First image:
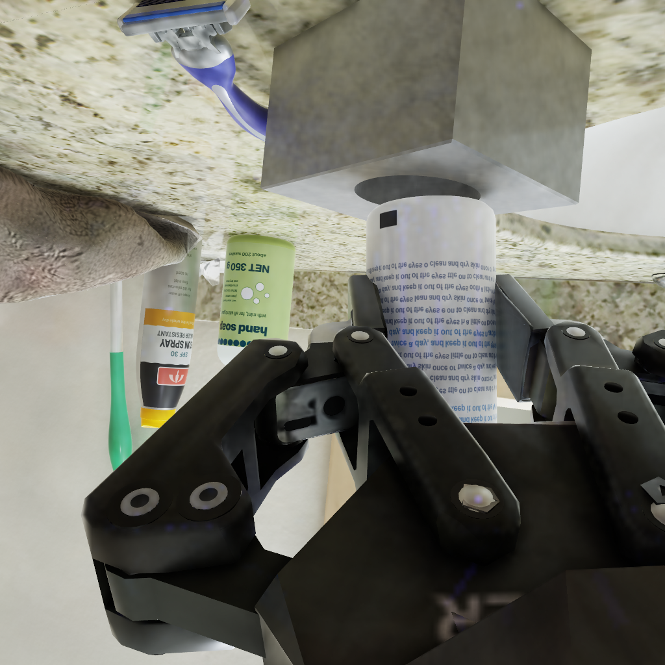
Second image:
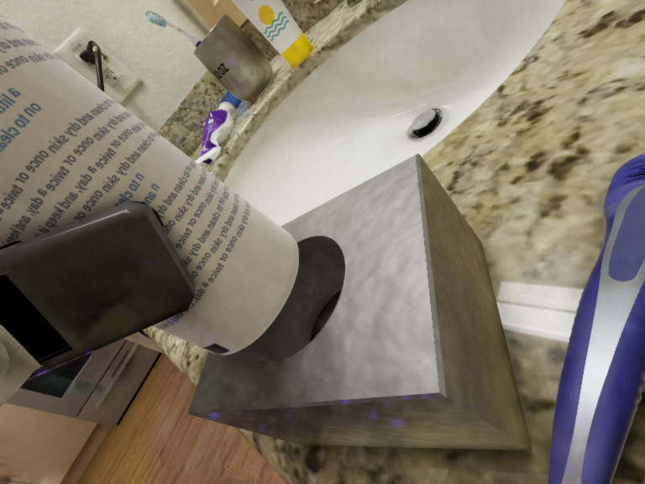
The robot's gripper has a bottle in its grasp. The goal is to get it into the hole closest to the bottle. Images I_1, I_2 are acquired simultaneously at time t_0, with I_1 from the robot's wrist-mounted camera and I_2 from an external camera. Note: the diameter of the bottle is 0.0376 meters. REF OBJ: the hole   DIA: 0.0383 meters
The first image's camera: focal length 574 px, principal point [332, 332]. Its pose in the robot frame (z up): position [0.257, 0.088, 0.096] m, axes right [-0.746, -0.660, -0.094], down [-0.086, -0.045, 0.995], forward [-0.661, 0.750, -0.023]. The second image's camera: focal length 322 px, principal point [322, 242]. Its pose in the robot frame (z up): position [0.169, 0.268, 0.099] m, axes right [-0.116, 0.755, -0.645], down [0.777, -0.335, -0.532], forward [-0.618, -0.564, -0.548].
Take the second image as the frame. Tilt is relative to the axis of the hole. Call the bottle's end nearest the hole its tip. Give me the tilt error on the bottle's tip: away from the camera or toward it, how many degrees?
Toward the camera, 5°
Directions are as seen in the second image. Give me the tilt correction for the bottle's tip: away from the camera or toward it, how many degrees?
Away from the camera, 5°
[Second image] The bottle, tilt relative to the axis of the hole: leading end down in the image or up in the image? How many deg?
0°
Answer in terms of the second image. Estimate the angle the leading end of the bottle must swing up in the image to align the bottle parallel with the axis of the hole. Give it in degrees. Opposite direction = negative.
0
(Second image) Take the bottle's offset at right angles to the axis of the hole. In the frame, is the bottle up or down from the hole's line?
It's down from the line in the frame.
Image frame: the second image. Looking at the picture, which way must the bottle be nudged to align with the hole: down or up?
Up
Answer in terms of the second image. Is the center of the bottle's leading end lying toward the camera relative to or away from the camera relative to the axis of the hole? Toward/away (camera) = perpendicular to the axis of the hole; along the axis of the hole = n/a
away
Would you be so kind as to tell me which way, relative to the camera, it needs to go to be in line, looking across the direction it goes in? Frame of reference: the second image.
Toward the camera
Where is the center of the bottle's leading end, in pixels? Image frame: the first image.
[429, 209]
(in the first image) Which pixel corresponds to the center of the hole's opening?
[416, 194]
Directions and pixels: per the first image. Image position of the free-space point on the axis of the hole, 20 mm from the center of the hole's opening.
[410, 259]
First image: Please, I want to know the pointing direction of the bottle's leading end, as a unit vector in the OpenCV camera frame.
[0.01, -1.00, 0.04]
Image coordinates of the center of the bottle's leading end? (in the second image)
[259, 293]
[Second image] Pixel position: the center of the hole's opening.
[291, 292]
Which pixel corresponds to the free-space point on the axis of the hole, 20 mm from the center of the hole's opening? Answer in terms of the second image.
[234, 256]
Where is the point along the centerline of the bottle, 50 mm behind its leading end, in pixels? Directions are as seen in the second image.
[72, 180]
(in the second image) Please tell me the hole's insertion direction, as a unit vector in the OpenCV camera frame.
[0.65, 0.53, 0.55]
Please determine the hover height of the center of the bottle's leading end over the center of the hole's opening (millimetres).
5.7 mm
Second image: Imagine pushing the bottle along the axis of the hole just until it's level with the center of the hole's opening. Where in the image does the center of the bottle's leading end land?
[273, 302]
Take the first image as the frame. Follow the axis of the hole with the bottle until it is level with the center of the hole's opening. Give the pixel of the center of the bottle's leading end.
[431, 190]
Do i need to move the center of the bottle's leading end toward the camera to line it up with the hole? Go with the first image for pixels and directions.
no
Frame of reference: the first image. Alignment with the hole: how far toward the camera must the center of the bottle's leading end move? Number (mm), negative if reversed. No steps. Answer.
-5.5
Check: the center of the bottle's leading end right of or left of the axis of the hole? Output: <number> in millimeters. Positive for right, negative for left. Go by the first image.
4.4
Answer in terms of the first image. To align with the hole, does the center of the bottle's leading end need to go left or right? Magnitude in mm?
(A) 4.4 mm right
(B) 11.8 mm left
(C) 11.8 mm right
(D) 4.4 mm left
D
